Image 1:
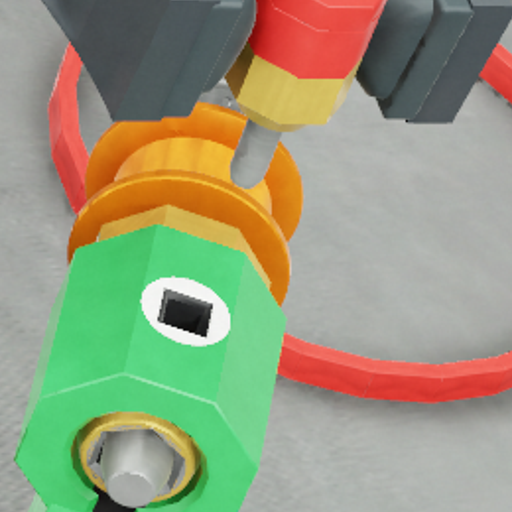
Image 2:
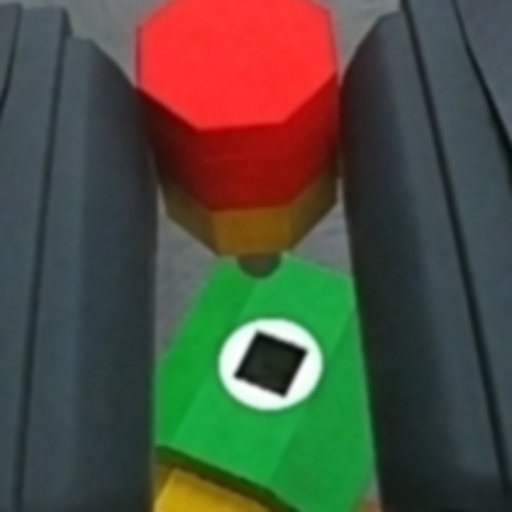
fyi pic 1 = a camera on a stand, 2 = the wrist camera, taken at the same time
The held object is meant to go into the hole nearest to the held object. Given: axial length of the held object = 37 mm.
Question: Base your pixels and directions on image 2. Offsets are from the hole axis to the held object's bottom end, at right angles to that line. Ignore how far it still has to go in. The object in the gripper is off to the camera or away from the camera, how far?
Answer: To the camera, 1 mm.

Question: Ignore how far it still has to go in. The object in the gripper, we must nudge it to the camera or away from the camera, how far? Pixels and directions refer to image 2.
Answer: Away from the camera, 1 mm.

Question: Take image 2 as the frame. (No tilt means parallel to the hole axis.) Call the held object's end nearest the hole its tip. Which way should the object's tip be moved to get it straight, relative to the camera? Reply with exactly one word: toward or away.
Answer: toward

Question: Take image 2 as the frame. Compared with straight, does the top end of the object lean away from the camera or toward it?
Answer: toward

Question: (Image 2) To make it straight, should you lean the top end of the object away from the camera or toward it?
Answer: away
